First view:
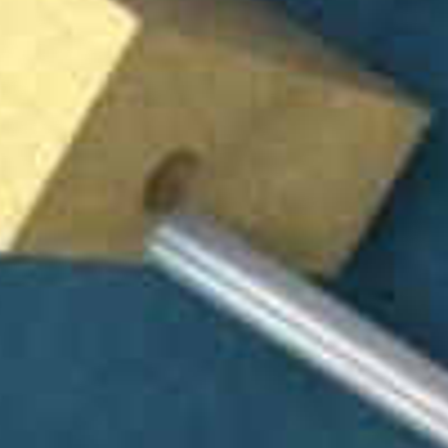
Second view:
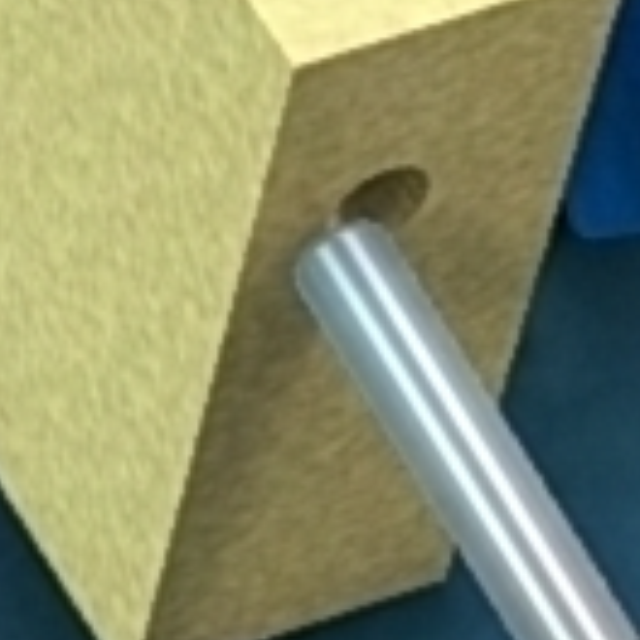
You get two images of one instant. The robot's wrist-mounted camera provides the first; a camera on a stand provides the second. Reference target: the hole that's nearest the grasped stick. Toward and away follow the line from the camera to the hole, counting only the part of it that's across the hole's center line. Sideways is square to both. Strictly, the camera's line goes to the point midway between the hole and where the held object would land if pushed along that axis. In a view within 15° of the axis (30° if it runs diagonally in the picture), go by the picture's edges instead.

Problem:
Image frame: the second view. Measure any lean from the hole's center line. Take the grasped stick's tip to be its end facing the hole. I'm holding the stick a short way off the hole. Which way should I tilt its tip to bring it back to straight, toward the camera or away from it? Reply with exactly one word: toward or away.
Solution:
away
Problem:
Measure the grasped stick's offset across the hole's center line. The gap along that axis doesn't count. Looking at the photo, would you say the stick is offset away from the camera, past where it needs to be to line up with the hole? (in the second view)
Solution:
No
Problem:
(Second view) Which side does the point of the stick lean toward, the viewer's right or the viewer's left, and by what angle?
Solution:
The viewer's right, 1.8°
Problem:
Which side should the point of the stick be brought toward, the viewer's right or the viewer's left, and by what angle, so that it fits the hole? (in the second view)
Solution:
The viewer's left, 1.8°
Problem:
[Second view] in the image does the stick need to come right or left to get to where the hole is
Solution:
right
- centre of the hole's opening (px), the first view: (170, 179)
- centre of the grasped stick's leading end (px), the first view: (163, 229)
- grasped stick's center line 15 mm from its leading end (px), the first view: (305, 319)
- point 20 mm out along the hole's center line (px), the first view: (355, 299)
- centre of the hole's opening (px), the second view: (377, 207)
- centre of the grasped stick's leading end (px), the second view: (334, 247)
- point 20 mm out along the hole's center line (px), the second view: (553, 467)
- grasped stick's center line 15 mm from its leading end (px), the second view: (461, 452)
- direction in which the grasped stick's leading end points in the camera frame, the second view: [-0.43, -0.76, 0.50]
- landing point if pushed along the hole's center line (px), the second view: (317, 222)
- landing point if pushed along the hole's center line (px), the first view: (145, 217)
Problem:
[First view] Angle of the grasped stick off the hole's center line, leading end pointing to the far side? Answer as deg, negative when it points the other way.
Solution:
-3.0
